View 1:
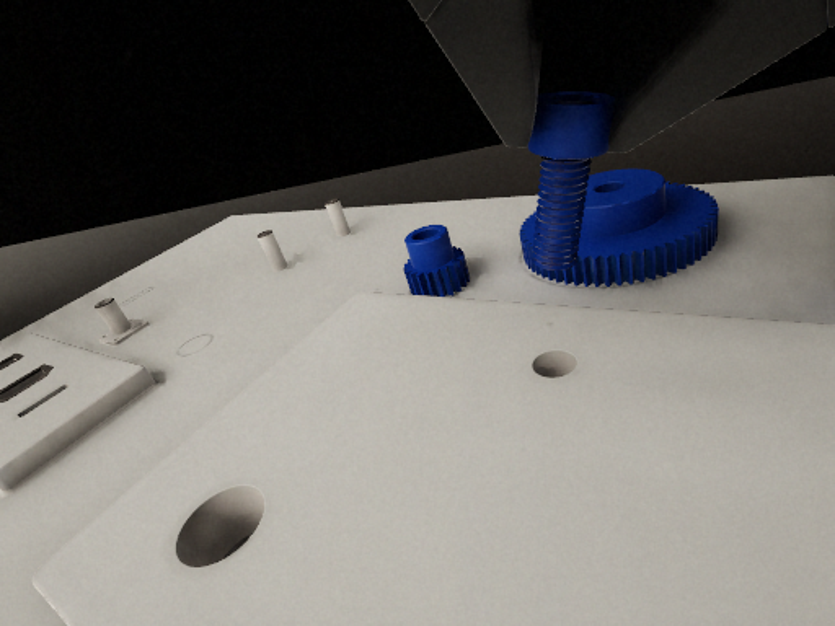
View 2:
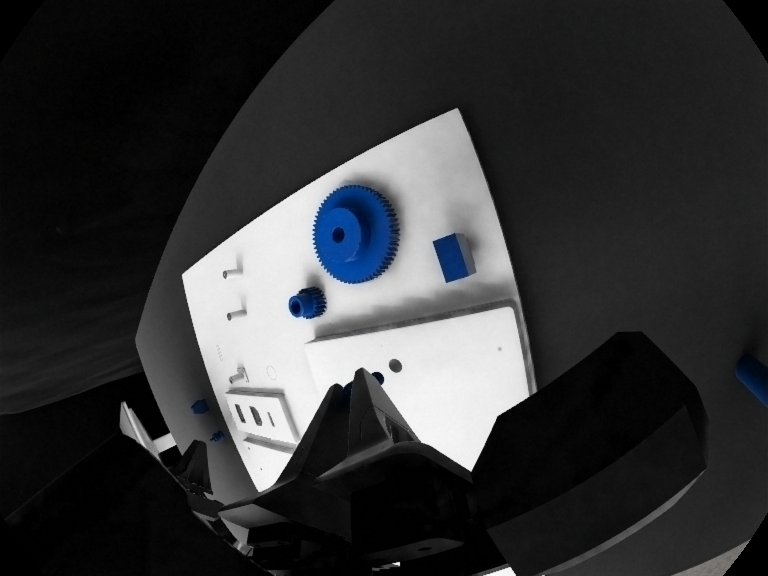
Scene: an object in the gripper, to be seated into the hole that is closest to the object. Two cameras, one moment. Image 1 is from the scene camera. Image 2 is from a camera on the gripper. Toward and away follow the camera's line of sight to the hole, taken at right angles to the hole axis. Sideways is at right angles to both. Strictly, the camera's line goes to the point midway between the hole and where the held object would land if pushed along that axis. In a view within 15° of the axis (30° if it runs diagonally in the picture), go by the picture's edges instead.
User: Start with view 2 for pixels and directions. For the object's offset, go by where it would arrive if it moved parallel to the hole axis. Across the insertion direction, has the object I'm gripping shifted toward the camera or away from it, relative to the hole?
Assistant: It has shifted toward the camera.

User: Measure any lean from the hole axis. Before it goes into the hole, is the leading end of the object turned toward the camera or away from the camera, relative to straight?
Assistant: away
